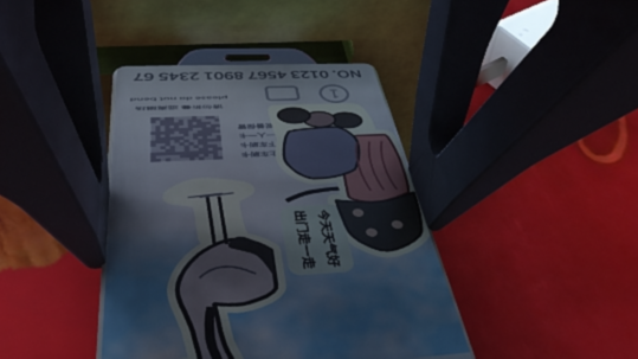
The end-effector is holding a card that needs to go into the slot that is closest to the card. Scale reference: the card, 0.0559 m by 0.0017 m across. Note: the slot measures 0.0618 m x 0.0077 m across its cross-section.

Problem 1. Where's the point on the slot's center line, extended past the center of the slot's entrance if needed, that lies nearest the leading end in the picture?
(219, 60)
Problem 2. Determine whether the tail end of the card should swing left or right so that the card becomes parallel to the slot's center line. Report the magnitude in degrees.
Right, 0.6°
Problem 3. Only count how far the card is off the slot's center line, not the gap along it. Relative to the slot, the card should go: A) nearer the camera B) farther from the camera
B
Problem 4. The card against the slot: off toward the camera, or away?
toward the camera
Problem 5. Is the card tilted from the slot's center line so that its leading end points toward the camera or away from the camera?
Away
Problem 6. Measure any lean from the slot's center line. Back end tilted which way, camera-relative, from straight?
Toward the camera.
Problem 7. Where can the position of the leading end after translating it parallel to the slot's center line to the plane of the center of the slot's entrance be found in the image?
(245, 46)
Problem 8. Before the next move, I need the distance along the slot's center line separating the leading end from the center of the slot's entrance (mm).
1.1 mm
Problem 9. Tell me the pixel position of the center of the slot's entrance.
(219, 57)
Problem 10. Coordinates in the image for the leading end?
(246, 49)
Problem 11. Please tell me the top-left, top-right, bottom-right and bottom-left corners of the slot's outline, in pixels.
(70, 47), (355, 40), (351, 66), (75, 75)
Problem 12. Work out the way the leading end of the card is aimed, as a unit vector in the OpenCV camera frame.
[-0.20, -0.66, 0.72]
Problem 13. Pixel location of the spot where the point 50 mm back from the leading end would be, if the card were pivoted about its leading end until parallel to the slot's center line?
(274, 222)
